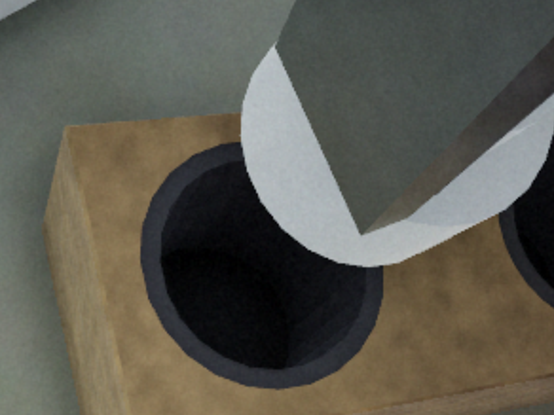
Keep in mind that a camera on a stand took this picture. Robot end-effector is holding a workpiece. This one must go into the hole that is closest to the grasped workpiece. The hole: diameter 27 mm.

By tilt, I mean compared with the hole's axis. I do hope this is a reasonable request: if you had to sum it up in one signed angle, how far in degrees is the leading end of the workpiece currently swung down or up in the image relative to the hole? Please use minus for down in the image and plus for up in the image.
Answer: +4°

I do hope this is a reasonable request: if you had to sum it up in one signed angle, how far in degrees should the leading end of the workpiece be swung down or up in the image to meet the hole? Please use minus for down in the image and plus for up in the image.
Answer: -4°

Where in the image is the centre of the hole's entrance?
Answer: x=266, y=263

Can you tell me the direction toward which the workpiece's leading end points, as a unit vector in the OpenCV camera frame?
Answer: [-0.31, 0.09, 0.95]

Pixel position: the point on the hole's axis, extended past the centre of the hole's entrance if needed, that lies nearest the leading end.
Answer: x=343, y=173

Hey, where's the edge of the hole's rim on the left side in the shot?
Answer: x=158, y=251

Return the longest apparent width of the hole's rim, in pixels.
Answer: 220

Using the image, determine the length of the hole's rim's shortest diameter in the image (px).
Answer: 195

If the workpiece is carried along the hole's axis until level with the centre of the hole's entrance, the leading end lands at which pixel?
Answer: x=277, y=239

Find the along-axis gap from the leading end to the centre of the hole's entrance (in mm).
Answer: 26

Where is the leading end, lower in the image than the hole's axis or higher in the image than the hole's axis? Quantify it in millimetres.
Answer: 3 mm higher

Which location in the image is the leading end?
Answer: x=357, y=145
